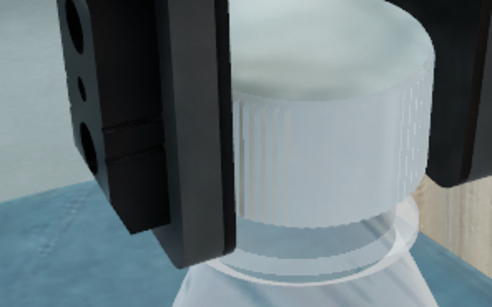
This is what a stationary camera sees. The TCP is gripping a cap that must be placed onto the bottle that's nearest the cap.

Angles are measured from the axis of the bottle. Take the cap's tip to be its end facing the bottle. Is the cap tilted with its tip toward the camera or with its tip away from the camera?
It's tilted 9° with its tip away from the camera.
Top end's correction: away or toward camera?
away
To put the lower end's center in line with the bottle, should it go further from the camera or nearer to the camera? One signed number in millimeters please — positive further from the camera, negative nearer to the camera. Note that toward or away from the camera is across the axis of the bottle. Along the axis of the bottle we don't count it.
-0.2
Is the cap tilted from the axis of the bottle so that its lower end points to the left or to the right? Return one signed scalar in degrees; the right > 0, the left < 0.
-2
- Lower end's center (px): (302, 153)
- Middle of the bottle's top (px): (299, 209)
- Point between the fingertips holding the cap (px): (311, 146)
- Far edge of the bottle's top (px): (298, 158)
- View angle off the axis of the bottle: 62 degrees
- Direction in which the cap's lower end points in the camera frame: [0.02, 0.87, 0.49]
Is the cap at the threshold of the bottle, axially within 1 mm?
No
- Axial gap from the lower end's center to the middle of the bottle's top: 8.3 mm
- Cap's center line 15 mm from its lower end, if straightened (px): (299, 47)
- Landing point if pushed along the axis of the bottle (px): (303, 208)
